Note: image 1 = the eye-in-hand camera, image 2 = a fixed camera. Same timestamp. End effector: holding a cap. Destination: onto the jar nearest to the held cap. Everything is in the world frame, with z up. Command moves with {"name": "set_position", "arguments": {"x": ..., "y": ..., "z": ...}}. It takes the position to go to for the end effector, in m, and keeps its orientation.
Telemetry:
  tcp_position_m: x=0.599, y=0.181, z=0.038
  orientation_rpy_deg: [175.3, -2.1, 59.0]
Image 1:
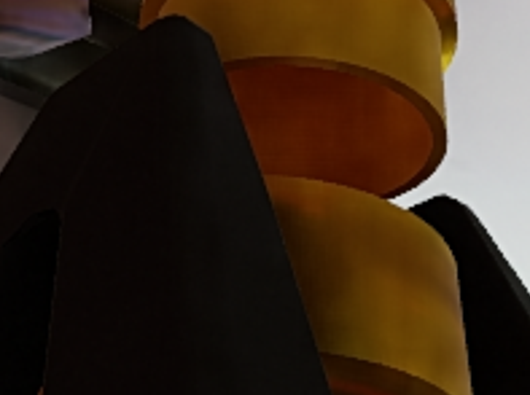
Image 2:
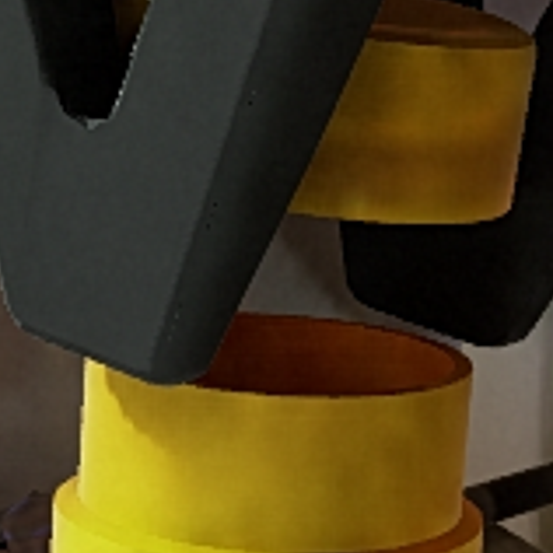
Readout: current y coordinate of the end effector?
0.181 m
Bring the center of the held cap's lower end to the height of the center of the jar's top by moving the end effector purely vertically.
{"name": "set_position", "arguments": {"x": 0.599, "y": 0.181, "z": 0.026}}
